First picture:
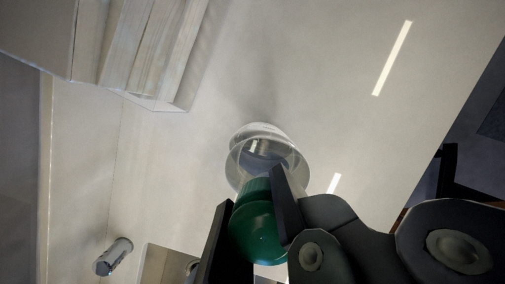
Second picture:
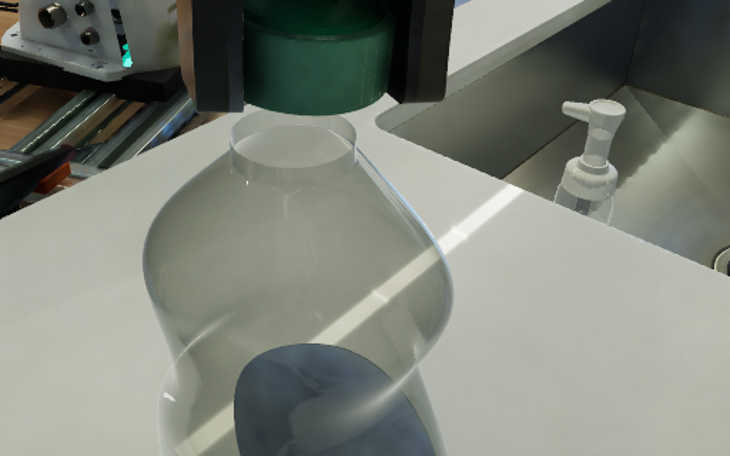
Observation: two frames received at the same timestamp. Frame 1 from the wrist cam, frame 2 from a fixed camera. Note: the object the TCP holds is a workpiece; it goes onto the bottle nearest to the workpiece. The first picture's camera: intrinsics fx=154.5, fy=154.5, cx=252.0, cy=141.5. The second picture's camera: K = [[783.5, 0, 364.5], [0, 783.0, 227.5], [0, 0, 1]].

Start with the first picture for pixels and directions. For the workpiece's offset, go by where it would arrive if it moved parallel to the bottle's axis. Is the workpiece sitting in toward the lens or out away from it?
in

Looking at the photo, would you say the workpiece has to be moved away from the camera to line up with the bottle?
Yes

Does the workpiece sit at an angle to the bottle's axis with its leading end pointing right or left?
Right

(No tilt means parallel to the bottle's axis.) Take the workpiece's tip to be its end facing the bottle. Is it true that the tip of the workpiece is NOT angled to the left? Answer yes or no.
yes

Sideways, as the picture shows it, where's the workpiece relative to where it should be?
Too far left

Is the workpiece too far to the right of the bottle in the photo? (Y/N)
N

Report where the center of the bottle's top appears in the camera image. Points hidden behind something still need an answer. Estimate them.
(268, 189)

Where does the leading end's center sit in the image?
(265, 203)

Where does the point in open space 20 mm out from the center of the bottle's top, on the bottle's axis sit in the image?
(271, 209)

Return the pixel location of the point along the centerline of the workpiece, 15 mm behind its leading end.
(264, 225)

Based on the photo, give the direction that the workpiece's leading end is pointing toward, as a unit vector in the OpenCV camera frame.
[0.12, -0.22, 0.97]

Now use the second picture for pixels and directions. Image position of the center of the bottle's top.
(293, 154)

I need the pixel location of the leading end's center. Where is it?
(302, 74)

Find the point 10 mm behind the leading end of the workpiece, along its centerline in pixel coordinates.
(306, 18)

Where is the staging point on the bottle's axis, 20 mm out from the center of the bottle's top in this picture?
(291, 54)

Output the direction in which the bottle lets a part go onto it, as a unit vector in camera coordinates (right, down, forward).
[-0.04, 0.81, 0.59]

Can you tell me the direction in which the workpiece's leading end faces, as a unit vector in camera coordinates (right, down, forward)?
[-0.11, 0.80, 0.59]

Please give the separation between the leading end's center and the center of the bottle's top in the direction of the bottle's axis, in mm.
17

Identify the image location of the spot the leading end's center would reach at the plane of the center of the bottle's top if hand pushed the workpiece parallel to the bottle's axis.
(303, 161)

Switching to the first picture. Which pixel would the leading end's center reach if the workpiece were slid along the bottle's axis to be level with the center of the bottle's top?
(264, 186)

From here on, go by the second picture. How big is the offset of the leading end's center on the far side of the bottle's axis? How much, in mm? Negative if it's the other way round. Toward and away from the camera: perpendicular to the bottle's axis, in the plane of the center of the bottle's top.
-3
